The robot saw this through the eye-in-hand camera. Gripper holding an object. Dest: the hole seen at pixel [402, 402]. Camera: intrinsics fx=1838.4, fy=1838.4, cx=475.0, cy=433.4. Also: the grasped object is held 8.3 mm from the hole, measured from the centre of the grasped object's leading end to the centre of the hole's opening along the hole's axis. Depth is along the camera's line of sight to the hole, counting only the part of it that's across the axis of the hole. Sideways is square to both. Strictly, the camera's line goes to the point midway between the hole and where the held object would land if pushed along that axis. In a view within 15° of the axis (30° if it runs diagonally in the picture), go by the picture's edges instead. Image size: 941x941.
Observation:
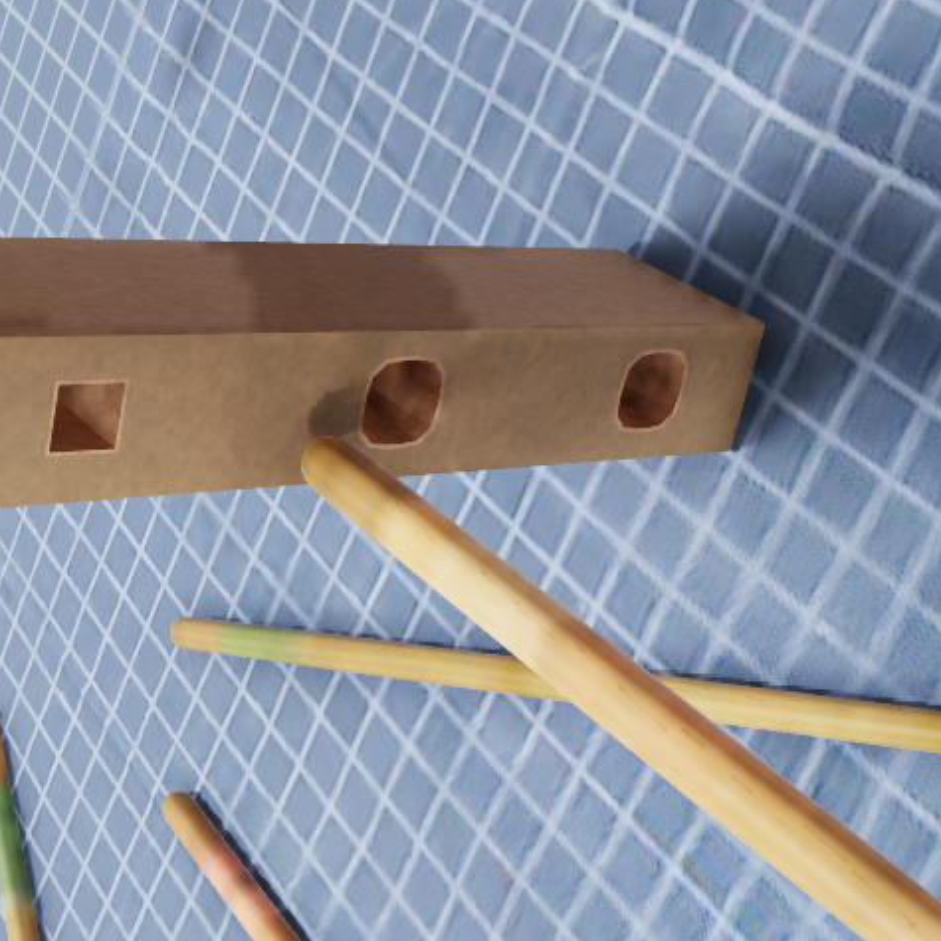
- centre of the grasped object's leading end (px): [317, 454]
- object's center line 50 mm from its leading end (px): [545, 636]
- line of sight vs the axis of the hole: 43°
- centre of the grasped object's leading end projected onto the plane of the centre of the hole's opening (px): [284, 429]
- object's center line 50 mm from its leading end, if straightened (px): [553, 632]
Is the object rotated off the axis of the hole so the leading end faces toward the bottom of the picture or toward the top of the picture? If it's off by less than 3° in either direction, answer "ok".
ok
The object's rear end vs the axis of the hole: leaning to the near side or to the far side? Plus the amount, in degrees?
near side, 1°
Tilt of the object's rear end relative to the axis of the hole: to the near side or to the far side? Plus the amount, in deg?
near side, 1°
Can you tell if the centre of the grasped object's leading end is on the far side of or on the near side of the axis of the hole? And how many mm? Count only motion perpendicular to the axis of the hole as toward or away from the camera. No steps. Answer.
near side, 14.6 mm
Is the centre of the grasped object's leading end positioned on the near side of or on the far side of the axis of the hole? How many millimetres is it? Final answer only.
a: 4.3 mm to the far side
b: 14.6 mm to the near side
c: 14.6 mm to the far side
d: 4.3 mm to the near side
b
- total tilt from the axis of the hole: 1°
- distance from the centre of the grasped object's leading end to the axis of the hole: 19.1 mm
